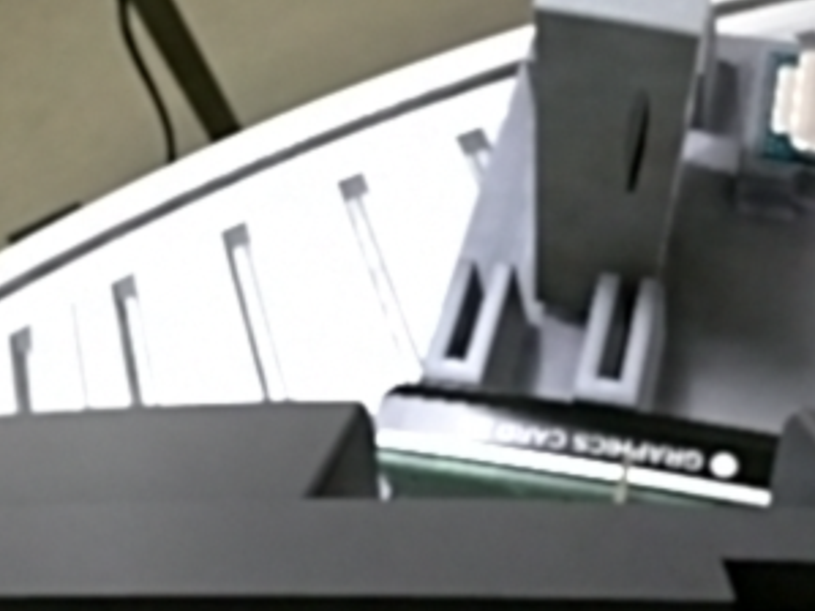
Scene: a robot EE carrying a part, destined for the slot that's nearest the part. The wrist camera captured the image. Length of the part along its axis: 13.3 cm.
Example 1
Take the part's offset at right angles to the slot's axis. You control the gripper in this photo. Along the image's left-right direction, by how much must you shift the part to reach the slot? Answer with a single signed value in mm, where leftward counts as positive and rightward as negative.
+11.1 mm
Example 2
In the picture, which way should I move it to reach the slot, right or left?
left
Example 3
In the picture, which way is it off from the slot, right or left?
right
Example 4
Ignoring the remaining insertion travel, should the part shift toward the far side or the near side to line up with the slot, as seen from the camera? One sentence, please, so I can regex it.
It should shift toward the far side.
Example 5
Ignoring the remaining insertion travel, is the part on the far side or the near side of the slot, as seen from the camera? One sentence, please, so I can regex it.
It is on the near side.
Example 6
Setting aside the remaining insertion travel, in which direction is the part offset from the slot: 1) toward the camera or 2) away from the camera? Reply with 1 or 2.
1
